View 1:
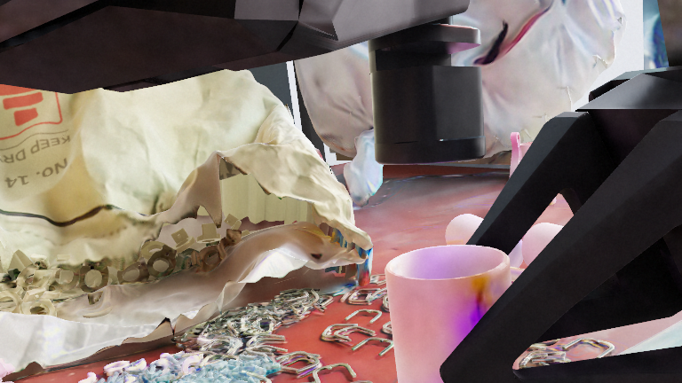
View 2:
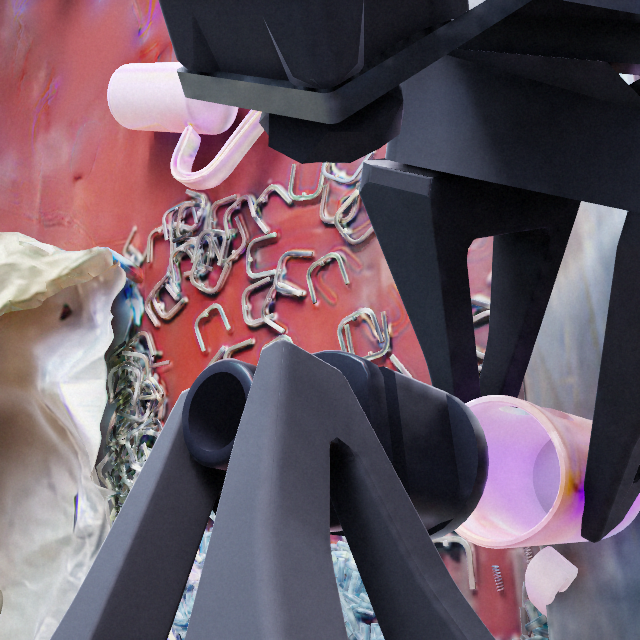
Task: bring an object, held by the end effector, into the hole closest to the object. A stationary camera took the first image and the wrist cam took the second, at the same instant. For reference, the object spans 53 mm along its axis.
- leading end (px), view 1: (430, 160)
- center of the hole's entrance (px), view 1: (445, 261)
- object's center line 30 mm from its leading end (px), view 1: (423, 38)
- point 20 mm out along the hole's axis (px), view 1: (437, 183)
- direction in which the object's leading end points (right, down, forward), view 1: [0.07, 0.99, 0.10]
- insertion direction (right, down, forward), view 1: [0.13, 0.98, 0.15]
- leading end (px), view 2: (421, 463)
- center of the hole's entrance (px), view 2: (492, 469)
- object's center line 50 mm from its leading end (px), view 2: (230, 414)
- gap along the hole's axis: 25.7 mm
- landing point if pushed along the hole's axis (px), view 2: (482, 469)
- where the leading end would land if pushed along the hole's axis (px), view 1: (440, 259)

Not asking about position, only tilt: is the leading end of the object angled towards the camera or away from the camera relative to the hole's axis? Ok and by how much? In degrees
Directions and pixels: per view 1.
towards, 4°

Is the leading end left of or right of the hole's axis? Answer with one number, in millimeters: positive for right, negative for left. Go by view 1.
-1.3

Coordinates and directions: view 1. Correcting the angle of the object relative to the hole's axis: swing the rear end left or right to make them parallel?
left

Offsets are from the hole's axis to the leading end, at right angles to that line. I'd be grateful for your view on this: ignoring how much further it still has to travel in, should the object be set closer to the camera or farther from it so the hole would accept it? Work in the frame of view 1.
closer

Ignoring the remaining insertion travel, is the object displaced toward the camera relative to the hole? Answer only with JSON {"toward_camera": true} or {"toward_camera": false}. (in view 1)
{"toward_camera": false}
